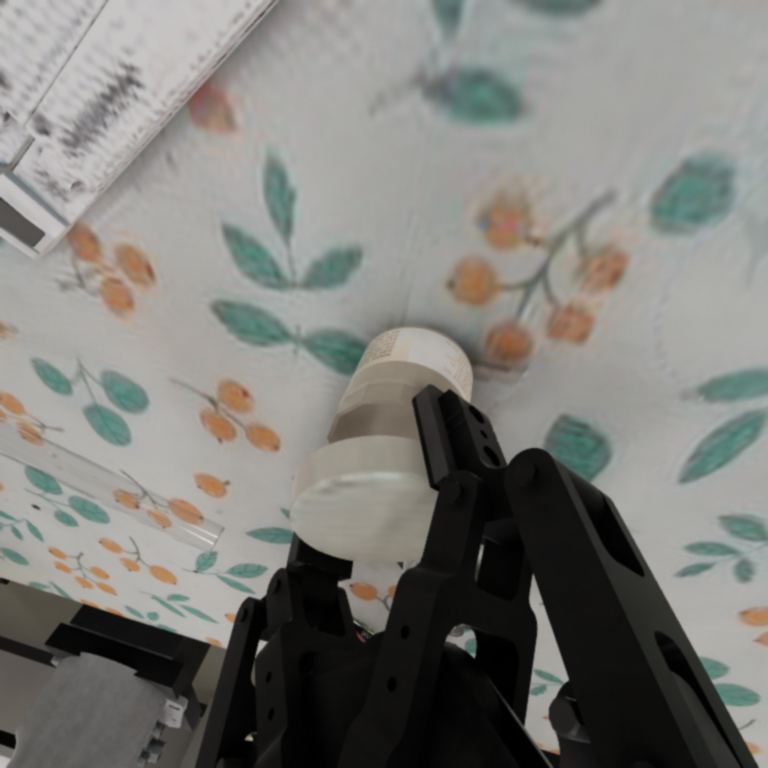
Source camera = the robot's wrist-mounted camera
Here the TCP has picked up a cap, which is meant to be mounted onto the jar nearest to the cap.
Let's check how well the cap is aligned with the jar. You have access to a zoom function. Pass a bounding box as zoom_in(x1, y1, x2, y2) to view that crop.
zoom_in(270, 340, 540, 610)
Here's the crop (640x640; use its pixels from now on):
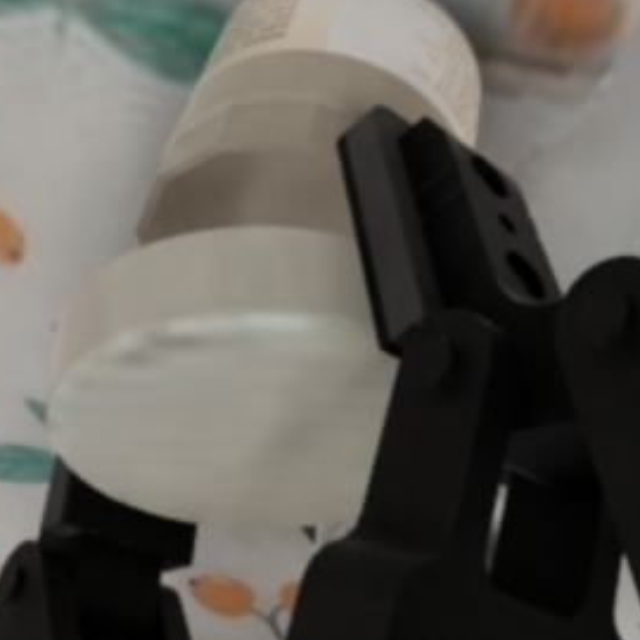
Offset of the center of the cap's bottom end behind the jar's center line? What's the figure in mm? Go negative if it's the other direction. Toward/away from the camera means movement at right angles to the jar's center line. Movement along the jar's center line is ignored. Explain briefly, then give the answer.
Leading end at (261, 352), jar at (290, 266)
Gap along the axis ≈ 18.2 mm
Pushed straight on, it lands at (290, 257)
Its miss has a component of 8.7 px toward the viewer
Scale that way ≈ 4.55 px/mm
Offset = 8.7 / 4.55 = 1.9 mm
Answer: -1.9
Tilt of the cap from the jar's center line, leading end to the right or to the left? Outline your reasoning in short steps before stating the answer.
Leading end at (261, 352)
10 mm back along its center line: (260, 419)
If it were straight, that would be at (243, 412)
The difference has a component of 18.9 px to the right
At about 7.78 px/mm, that's 18.9 / 7.78 = 2.4 mm
Its back end leans asin(2.4 / 10) = 14° that way, so its leading end points to the left
Answer: Left
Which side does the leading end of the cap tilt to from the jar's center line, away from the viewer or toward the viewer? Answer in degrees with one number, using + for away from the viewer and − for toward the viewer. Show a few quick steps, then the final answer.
If it were straight, the cap would be seen about 53° from end-on
It's seen about 58° from end-on
Its back end leans 58 - 53 = 5° away from the viewer, so its leading end points toward the viewer
Answer: -5
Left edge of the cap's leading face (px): (57, 333)
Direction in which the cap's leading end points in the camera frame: [0.00, -0.70, 0.71]
